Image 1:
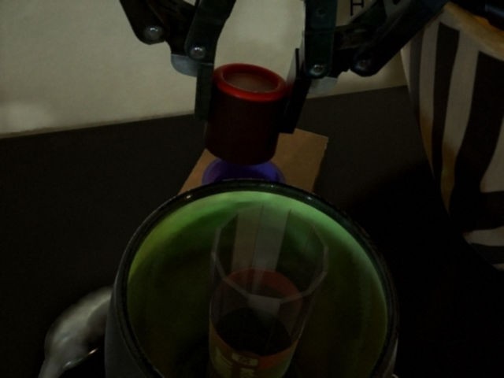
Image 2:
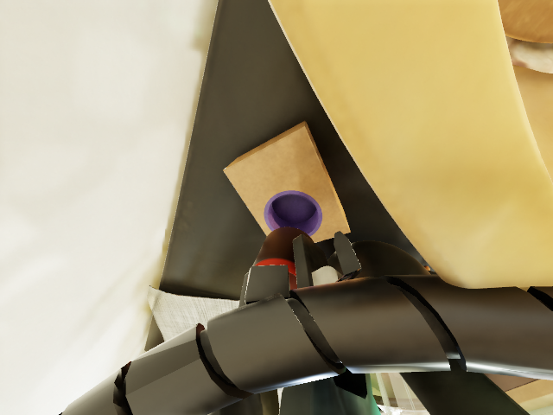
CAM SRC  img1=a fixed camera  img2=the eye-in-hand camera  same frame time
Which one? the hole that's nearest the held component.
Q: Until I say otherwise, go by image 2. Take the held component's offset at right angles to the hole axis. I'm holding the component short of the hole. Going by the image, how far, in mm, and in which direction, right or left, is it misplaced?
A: 1.1 mm, right
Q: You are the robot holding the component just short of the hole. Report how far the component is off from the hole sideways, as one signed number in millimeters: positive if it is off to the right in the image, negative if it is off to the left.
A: +1.1 mm
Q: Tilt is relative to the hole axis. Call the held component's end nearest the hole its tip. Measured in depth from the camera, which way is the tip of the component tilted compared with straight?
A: Away from the camera
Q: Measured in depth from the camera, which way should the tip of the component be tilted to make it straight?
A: Toward the camera
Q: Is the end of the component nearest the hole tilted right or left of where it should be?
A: right
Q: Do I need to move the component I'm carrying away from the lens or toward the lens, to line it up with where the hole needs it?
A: I need to move it toward the lens.
